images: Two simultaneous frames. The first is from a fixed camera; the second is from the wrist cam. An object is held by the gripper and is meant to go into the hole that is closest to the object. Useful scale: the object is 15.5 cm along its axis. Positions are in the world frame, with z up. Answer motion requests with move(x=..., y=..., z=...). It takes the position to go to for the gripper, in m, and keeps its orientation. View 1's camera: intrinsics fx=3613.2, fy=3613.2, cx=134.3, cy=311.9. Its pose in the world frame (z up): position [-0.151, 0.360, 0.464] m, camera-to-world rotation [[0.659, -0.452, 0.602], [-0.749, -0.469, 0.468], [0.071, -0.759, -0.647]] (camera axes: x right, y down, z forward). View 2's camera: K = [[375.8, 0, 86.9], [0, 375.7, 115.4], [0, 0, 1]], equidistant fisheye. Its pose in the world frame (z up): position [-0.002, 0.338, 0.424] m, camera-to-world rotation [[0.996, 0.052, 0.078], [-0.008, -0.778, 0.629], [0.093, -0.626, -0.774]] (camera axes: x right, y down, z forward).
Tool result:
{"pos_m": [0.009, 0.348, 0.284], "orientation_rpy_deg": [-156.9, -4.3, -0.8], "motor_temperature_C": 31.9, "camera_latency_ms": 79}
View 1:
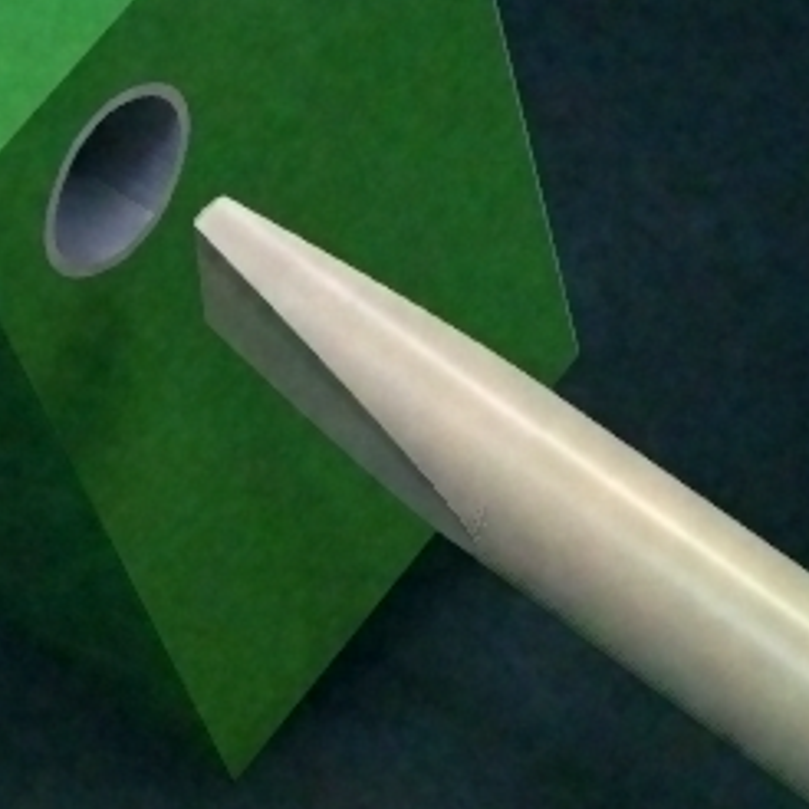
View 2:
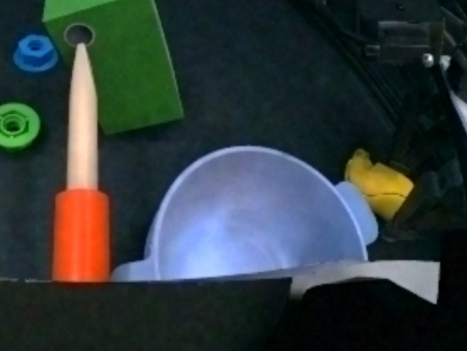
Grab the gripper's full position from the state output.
[0.009, 0.348, 0.284]
